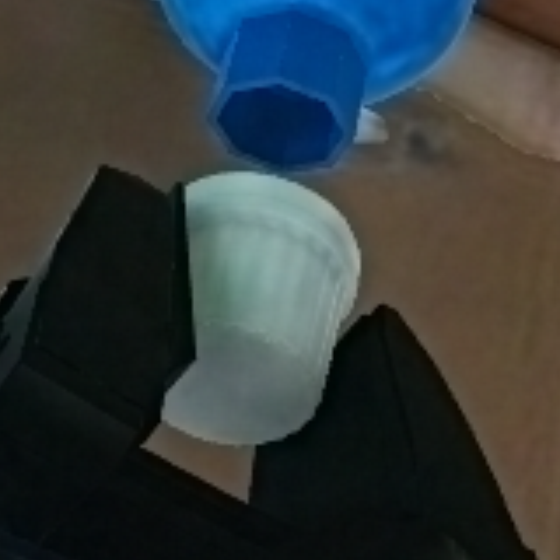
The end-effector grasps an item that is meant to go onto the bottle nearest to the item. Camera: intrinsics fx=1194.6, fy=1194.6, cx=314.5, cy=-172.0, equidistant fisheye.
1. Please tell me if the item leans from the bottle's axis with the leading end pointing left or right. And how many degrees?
left, 1 deg
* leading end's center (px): (255, 250)

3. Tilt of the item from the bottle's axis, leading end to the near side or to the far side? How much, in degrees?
far side, 15 deg

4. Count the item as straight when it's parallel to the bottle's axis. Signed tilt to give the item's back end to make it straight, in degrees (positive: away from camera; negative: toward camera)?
+15°

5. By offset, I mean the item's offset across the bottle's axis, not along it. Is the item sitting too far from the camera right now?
No

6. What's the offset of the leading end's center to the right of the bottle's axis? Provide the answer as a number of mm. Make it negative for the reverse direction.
+0.4
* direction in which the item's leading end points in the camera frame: [0.09, -0.36, 0.93]
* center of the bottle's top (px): (280, 127)
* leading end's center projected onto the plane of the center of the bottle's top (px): (284, 119)
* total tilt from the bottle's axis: 15 deg
